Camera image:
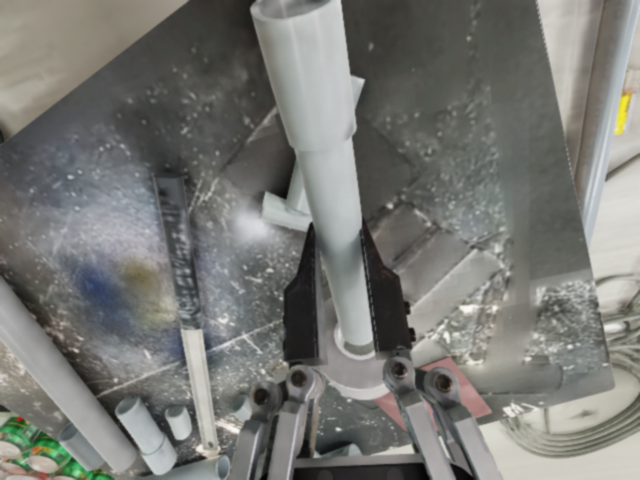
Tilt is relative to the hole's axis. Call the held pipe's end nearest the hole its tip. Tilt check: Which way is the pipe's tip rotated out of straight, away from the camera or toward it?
The tip is rotated 15° toward the camera.
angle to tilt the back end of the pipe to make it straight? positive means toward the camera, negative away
+15°
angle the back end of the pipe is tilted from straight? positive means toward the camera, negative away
-15°
